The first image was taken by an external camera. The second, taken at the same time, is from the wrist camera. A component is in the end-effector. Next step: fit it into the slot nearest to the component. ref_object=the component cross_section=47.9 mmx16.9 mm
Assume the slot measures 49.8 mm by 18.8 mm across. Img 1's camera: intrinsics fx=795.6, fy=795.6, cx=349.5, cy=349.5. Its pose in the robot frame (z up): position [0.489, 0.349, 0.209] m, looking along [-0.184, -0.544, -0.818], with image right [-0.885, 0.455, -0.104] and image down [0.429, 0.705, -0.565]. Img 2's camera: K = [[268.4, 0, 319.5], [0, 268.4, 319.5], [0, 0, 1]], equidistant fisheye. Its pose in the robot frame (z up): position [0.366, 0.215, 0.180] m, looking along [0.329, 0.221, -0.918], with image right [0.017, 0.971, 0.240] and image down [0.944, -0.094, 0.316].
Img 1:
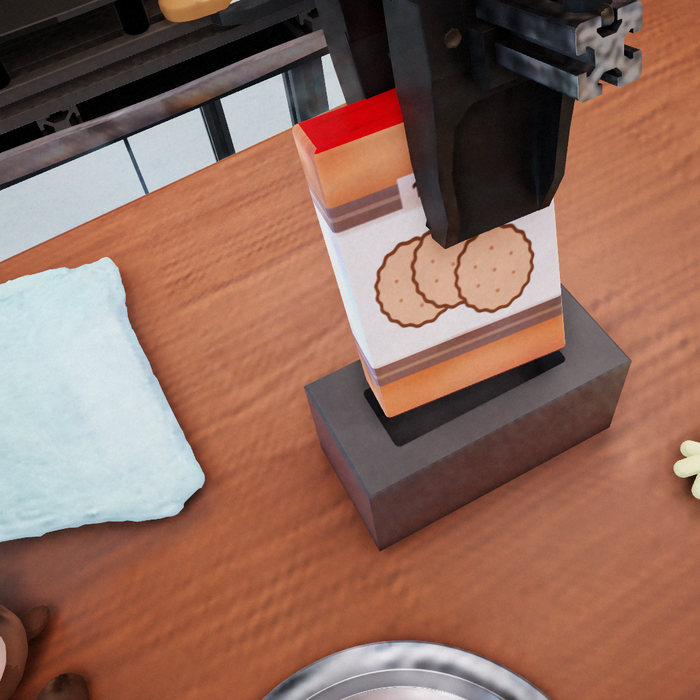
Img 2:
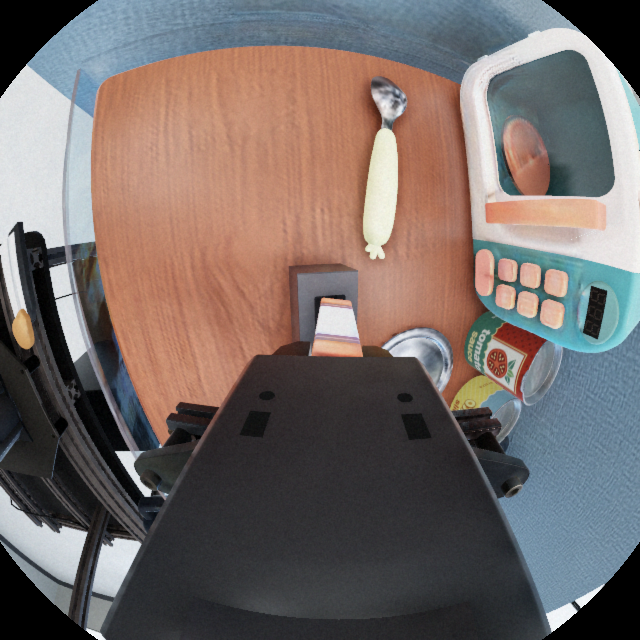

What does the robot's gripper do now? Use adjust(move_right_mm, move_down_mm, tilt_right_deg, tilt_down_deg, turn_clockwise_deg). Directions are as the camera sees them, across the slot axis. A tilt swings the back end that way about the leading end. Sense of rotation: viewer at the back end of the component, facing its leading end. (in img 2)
adjust(0.4, 0.3, 17, 0, -7)

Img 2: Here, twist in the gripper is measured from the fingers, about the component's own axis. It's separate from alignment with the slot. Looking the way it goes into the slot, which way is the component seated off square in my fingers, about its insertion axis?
Clockwise
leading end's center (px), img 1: (464, 365)
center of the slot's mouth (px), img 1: (464, 376)
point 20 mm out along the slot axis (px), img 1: (465, 330)
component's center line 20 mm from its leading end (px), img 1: (452, 303)
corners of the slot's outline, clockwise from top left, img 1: (361, 391), (525, 310), (567, 360), (397, 448)
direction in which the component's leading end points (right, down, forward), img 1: [0.23, 0.74, 0.63]
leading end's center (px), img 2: (331, 337)
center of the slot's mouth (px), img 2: (330, 335)
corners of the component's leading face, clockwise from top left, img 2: (321, 296), (351, 300), (340, 373), (313, 370)
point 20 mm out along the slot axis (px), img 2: (340, 349)
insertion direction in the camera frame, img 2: [-0.24, -0.32, 0.92]
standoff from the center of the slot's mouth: 4.1 mm
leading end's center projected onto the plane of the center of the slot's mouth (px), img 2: (329, 335)
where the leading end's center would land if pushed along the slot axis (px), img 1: (464, 374)

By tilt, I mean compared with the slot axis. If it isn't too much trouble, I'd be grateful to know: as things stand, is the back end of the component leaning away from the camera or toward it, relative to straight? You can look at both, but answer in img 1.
Away

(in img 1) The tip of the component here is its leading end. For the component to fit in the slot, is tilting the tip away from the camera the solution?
Yes
